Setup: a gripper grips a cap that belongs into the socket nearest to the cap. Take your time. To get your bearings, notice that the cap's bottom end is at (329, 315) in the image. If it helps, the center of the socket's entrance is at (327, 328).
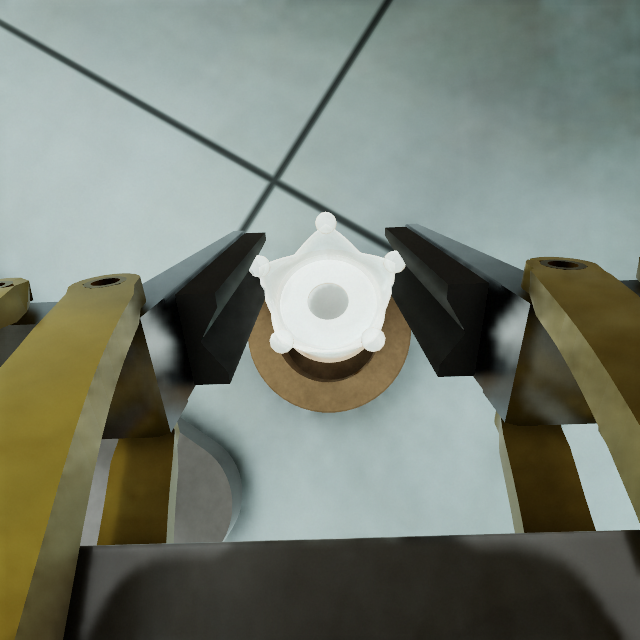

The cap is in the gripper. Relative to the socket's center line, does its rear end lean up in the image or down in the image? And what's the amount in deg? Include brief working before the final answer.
Bottom at (329, 315)
30 mm back along its center line: (326, 281)
If it were straight, that would be at (322, 304)
The difference has a component of 22.9 px up in the image
At about 3.08 px/mm, that's 22.9 / 3.08 = 7.4 mm
Its rear end leans asin(7.4 / 30) = 14° that way, so its bottom points down in the image
Final answer: 14 degrees up
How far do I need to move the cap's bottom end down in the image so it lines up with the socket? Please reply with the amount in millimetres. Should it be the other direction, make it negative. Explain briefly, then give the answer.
Bottom at (329, 315), socket at (327, 328)
Gap along the axis ≈ 9.5 mm
Pushed straight in, it lands at (330, 318)
Its miss has a component of 10.2 px up in the image
Scale that way ≈ 2.32 px/mm
Offset = 10.2 / 2.32 = 4.4 mm
Final answer: 4.4
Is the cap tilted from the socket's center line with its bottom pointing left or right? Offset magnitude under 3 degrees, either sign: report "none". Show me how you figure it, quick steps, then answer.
Bottom at (329, 315)
30 mm back along its center line: (326, 281)
If it were straight, that would be at (322, 304)
The difference has a component of 3.4 px right
At about 3.12 px/mm, that's 3.4 / 3.12 = 1.1 mm
Its rear end leans asin(1.1 / 30) = 2° that way, so its bottom points left
Final answer: none
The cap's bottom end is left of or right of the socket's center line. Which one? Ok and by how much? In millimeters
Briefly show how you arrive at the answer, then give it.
Bottom at (329, 315), socket at (327, 328)
Gap along the axis ≈ 9.5 mm
Pushed straight in, it lands at (330, 318)
Its miss has a component of 3.6 px right
Scale that way ≈ 2.33 px/mm
Offset = 3.6 / 2.33 = 1.5 mm
Final answer: 1.5 mm right
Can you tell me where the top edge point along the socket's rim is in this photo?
(327, 277)
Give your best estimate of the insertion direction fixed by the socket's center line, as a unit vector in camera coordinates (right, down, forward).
[0.10, 0.11, 0.99]
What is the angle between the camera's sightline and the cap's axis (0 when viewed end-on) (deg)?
21
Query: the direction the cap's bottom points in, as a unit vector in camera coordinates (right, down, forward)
[0.06, 0.35, 0.93]
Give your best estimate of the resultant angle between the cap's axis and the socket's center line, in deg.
15
